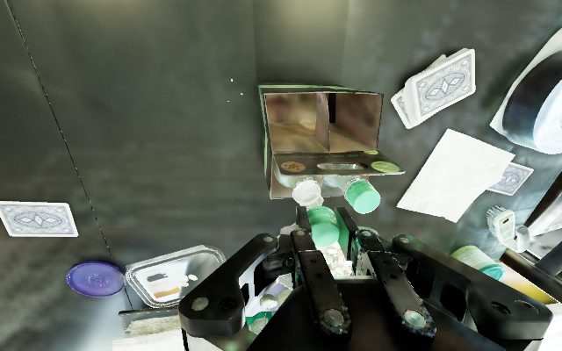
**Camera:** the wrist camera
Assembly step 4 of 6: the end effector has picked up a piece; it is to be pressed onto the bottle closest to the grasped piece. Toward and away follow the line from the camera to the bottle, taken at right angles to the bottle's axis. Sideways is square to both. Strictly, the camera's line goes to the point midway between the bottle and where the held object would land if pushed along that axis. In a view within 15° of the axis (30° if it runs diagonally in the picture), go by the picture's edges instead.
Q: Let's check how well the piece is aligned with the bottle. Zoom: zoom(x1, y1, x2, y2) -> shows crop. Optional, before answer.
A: zoom(270, 160, 370, 260)
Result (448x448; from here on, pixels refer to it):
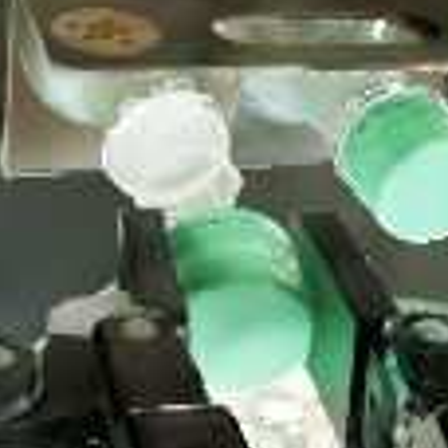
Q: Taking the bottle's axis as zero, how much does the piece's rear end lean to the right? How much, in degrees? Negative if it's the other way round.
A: -9
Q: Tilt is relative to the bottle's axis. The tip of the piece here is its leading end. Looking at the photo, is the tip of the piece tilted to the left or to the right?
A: To the right.
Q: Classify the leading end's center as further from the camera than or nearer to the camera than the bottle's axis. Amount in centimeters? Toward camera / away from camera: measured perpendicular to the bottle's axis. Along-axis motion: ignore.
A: Further, 0.2 cm
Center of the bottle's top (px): (189, 191)
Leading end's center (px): (222, 264)
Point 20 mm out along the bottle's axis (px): (221, 257)
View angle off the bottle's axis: 38°
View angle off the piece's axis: 41°
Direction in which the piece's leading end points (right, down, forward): [0.01, -0.49, 0.87]
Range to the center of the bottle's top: 19.4 cm
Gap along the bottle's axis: 2.0 cm
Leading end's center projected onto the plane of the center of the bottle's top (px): (191, 199)
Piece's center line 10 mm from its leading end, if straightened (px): (241, 302)
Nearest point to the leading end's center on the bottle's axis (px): (220, 256)
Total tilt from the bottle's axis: 10°
